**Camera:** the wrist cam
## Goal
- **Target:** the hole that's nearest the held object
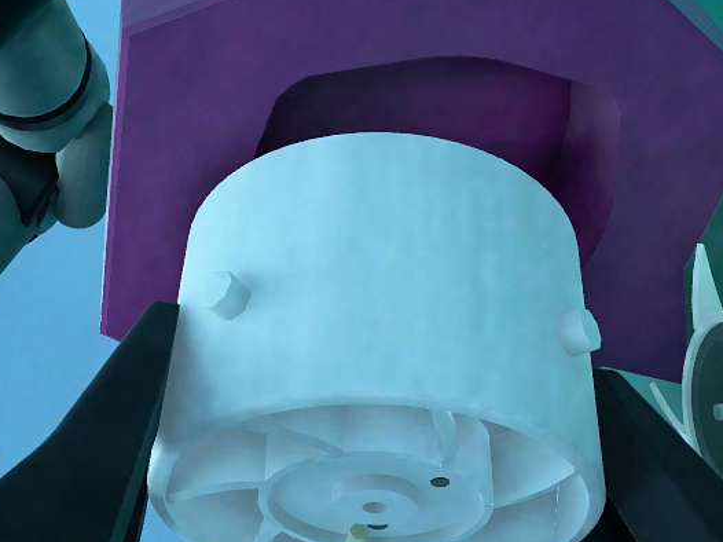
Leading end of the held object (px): (382, 268)
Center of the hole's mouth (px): (427, 223)
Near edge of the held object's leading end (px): (335, 135)
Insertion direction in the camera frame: [-0.15, -0.65, 0.74]
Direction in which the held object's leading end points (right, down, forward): [0.03, -0.78, 0.62]
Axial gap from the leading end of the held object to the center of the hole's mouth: 8.1 mm
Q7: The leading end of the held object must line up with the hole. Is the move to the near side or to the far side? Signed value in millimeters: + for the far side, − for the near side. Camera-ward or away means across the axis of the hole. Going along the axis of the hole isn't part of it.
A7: 1.7
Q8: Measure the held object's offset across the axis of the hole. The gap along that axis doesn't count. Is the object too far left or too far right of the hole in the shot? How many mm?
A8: Left, 7.4 mm
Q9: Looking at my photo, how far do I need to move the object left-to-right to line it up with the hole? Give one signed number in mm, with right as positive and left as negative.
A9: +7.4 mm
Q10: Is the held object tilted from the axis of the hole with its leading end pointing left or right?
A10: Right
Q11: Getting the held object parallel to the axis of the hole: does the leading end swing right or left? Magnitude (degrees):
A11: Left, 12 degrees
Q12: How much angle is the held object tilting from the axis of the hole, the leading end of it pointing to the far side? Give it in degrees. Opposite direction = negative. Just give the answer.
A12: -8
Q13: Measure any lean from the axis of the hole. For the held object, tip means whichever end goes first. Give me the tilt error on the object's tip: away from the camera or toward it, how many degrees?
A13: Toward the camera, 8°
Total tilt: 14 degrees
